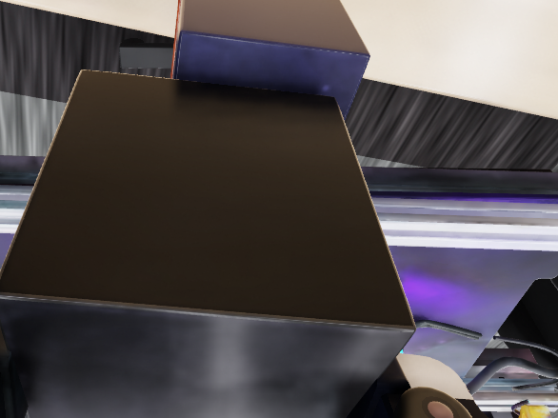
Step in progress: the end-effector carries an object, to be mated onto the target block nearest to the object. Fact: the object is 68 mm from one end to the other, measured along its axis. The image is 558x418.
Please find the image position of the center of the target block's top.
(255, 125)

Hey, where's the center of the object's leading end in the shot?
(195, 178)

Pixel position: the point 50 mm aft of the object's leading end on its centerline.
(192, 325)

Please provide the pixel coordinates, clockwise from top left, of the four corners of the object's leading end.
(80, 67), (336, 95), (278, 256), (89, 240)

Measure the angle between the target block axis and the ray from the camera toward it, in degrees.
34.9°

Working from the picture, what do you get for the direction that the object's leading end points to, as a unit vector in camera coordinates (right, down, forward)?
[0.02, -0.68, 0.73]

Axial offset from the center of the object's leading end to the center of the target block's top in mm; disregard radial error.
3.9 mm

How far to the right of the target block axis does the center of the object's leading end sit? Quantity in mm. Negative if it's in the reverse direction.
-18.1

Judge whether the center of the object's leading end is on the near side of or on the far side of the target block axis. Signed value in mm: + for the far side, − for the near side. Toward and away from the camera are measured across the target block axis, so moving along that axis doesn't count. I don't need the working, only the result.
15.0

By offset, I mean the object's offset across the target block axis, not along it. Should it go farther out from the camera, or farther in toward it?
Farther in toward the camera, 15.0 mm.

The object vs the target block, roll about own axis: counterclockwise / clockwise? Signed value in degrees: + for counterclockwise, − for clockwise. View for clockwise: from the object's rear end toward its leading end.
-0.1

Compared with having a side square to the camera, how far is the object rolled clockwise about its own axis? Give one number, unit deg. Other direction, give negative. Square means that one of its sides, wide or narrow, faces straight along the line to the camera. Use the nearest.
5.6
